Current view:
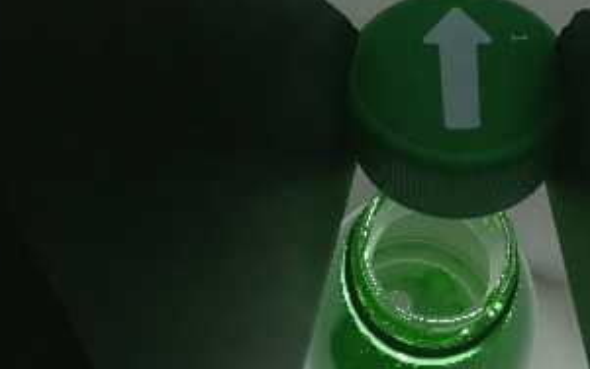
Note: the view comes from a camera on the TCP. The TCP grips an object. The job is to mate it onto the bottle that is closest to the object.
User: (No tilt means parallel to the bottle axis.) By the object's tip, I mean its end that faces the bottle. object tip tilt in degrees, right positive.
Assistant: 6
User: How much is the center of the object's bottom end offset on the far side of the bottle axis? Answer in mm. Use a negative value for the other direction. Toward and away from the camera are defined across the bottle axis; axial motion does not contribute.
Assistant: 11.8
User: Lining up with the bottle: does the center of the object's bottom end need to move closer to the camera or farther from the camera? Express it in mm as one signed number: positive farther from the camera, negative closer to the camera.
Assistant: -11.8
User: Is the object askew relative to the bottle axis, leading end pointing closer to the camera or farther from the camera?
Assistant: closer
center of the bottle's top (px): [438, 242]
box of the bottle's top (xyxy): [359, 168, 515, 327]
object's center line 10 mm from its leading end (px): [458, 77]
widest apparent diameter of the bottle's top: 161 px
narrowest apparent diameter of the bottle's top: 154 px
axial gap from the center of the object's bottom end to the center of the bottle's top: 19.1 mm
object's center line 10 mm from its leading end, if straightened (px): [464, 88]
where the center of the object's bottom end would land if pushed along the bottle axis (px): [444, 170]
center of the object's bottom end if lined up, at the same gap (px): [449, 204]
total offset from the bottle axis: 12.0 mm
